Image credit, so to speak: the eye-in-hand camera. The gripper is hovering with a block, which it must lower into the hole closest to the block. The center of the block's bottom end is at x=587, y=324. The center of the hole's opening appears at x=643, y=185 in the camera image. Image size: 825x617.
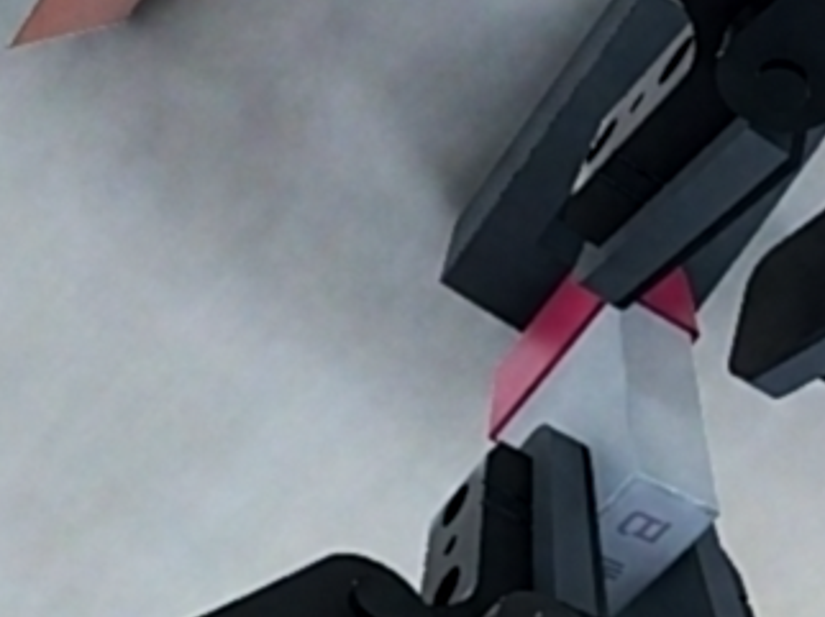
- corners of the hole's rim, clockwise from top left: x=662, y=63, x=753, y=126, x=625, y=300, x=534, y=243
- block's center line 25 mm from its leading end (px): x=591, y=400
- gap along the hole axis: 5.1 mm
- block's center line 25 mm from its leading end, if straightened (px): x=596, y=384
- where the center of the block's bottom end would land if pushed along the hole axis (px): x=586, y=313

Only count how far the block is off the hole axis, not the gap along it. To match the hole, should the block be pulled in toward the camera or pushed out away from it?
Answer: Pulled in

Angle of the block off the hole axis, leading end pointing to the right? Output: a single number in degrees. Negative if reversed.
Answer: 3

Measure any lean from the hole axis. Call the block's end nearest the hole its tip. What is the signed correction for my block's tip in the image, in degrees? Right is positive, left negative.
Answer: -3°

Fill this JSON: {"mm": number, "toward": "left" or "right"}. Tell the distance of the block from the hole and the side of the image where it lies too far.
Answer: {"mm": 16.4, "toward": "left"}

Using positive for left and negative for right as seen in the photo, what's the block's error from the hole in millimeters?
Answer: +16.4 mm

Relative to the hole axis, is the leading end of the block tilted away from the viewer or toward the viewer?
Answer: toward

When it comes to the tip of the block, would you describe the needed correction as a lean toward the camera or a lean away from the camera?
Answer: Away

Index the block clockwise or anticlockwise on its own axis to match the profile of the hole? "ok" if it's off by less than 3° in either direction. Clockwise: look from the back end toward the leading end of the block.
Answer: ok
